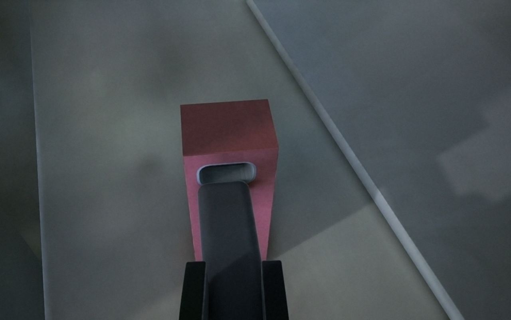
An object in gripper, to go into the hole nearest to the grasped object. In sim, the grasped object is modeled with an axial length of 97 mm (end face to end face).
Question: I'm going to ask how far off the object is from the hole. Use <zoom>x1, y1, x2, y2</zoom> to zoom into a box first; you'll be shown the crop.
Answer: <zoom>100, 60, 360, 320</zoom>
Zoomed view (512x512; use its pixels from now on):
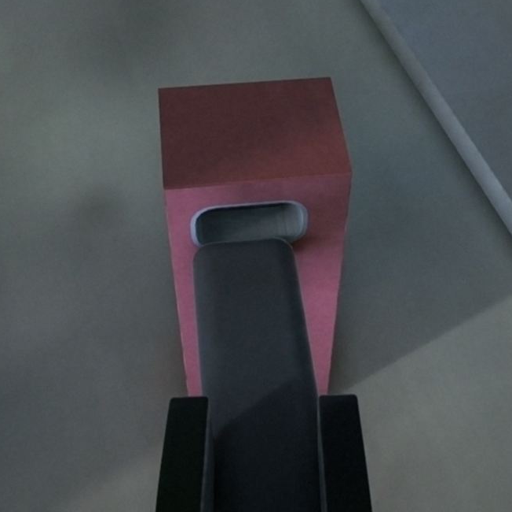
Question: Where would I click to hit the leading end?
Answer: [242, 249]
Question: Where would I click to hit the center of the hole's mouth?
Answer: [249, 225]
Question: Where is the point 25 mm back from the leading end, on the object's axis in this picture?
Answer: [252, 339]
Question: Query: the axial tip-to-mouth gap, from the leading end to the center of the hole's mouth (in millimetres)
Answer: 1.3 mm
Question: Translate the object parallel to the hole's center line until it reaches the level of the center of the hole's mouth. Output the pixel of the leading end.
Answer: [241, 245]
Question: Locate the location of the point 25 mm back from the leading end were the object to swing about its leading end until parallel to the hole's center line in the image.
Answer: [252, 340]
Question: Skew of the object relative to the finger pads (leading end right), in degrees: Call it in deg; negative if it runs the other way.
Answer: -6
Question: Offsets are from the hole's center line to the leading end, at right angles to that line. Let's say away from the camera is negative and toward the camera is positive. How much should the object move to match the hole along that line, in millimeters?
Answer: +7.0 mm
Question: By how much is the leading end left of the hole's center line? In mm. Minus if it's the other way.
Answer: 2.4
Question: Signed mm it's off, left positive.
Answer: 2.4 mm
